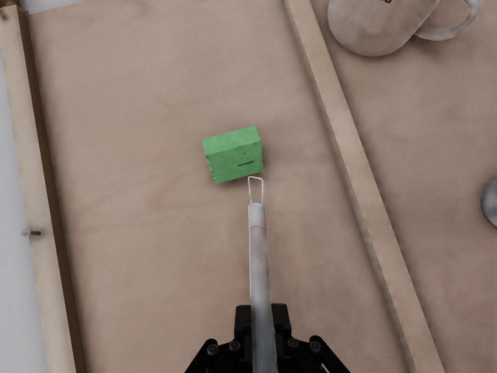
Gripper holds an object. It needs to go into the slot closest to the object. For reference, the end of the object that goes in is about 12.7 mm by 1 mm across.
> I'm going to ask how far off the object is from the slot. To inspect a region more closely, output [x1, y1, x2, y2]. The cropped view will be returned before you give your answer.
[220, 130, 320, 230]
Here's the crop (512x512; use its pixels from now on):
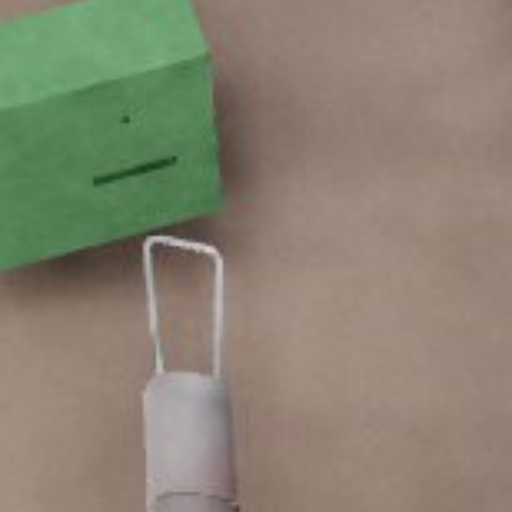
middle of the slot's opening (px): (135,171)

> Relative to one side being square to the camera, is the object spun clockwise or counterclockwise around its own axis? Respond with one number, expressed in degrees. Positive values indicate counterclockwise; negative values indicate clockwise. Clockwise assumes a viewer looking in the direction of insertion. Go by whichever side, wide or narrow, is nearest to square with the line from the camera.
-20
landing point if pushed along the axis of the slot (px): (157,168)
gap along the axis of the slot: 14 mm

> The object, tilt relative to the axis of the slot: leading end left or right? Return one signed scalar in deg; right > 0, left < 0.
+12

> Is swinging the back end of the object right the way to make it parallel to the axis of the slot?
yes
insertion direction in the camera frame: [-0.26, -0.80, 0.54]
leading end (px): (182,240)
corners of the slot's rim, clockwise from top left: (91,179), (177,155), (178,163), (93,186)
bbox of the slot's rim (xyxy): [91, 155, 178, 186]

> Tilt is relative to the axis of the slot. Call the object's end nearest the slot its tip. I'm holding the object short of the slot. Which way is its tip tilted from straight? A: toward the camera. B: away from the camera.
B

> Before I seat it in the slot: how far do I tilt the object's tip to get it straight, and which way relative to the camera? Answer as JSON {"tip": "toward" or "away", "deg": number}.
{"tip": "toward", "deg": 9}

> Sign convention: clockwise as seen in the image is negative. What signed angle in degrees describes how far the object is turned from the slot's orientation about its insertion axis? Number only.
-24

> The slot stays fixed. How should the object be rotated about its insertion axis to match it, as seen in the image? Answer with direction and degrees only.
counterclockwise 24 degrees

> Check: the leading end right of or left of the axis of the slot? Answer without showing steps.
right
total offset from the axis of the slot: 4 mm
